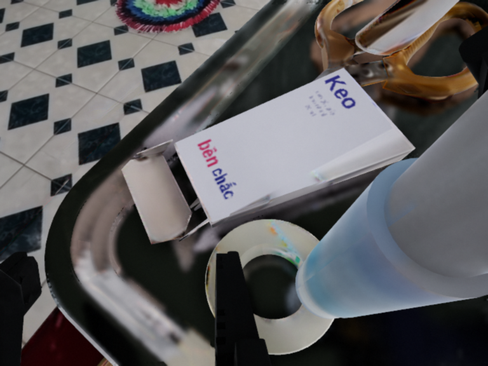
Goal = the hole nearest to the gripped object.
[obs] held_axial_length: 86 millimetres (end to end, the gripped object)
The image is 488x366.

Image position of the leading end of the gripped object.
(326, 284)

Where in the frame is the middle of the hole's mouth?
(270, 279)

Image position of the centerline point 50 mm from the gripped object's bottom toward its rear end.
(397, 244)

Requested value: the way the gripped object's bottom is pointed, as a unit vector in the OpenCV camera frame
[-0.01, 0.47, 0.88]

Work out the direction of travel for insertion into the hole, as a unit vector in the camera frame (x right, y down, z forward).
[0.07, 0.49, 0.87]

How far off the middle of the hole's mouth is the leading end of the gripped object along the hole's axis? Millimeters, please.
Can't tell exactly from nearly end-on: about 0 to 6 mm. A side view would help.

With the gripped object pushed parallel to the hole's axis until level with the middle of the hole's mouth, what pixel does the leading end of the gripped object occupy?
(324, 286)

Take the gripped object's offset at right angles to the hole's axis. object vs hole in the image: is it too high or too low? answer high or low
low

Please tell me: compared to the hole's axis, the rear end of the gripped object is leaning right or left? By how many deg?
right, 5 deg

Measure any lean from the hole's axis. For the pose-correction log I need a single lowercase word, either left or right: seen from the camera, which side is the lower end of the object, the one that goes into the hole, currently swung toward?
left

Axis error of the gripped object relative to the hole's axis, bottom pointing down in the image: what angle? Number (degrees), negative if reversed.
-2

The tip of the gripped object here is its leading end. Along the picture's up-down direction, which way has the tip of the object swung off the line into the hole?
Upward
